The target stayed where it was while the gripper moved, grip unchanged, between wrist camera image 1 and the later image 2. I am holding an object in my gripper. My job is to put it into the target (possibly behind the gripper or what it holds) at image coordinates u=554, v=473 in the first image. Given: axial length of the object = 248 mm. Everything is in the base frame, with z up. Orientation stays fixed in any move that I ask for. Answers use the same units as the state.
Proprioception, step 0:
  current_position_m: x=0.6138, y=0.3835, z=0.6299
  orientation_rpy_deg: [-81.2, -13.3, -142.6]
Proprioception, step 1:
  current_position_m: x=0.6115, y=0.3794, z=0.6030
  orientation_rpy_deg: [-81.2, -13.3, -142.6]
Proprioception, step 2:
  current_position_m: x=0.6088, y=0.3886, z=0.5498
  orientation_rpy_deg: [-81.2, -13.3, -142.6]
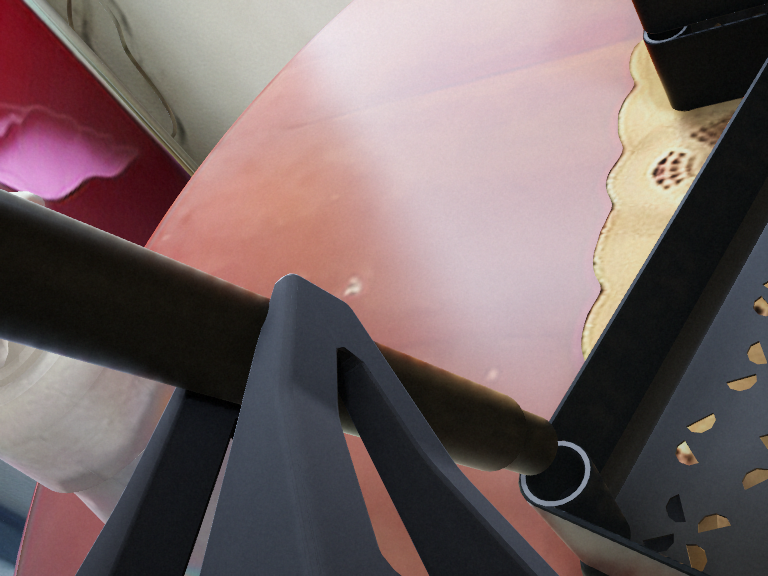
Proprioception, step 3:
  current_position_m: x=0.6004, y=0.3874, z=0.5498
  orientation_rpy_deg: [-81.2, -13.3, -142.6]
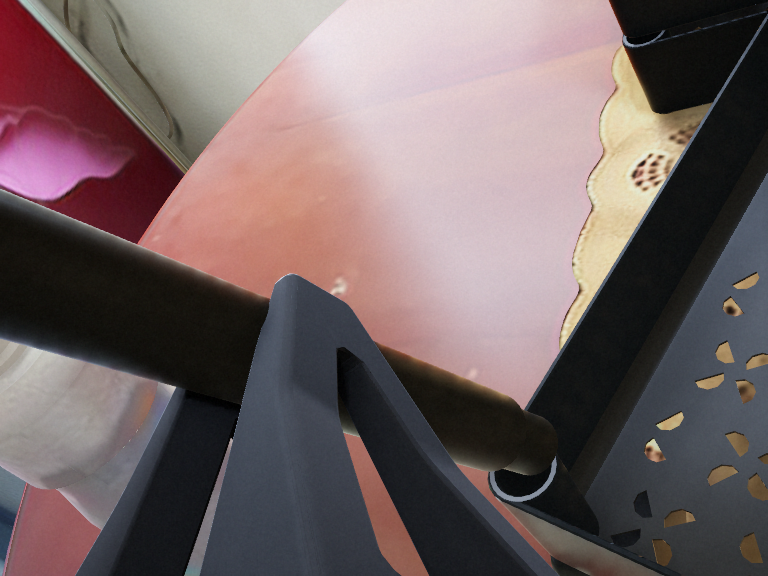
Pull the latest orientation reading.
[-81.2, -13.3, -142.6]
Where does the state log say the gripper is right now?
x=0.6004, y=0.3874, z=0.5498
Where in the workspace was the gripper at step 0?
x=0.6138, y=0.3835, z=0.6299
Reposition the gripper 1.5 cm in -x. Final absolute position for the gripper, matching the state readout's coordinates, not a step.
x=0.5854, y=0.3874, z=0.5498
